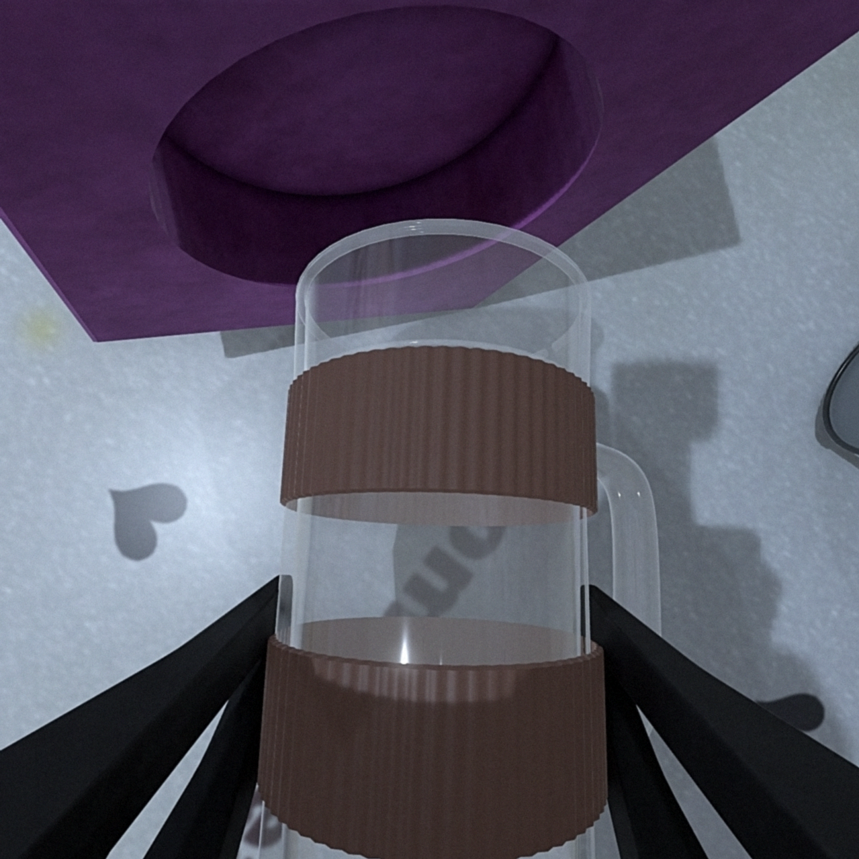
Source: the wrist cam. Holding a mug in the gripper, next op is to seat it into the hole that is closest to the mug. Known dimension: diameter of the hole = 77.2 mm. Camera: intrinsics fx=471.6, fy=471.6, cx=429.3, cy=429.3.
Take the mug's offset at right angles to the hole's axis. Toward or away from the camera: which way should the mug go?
Toward the camera

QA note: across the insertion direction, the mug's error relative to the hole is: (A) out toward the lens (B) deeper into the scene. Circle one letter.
B

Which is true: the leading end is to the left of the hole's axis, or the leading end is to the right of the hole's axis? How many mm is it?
Right, 6 mm

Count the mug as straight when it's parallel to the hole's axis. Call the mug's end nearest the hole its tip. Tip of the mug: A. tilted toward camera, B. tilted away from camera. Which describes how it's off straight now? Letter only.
B

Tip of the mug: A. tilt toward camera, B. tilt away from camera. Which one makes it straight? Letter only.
A

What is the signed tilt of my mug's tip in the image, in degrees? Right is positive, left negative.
13°

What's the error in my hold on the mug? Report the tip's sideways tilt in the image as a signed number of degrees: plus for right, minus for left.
13°

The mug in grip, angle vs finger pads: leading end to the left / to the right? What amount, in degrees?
0°

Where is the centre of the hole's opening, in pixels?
(387, 204)

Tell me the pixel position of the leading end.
(442, 316)

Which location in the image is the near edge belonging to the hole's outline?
(330, 19)

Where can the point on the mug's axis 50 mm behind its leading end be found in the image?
(437, 514)

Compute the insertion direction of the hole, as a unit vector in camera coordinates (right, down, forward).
[-0.23, -0.97, 0.03]

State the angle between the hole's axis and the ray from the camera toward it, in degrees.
62°

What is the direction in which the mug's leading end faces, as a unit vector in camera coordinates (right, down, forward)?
[0.03, -0.96, 0.27]

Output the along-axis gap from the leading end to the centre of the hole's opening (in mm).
14 mm

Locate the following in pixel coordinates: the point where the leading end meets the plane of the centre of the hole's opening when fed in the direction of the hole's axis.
(430, 263)

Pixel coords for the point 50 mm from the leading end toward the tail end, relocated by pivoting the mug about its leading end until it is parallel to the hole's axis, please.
(487, 508)
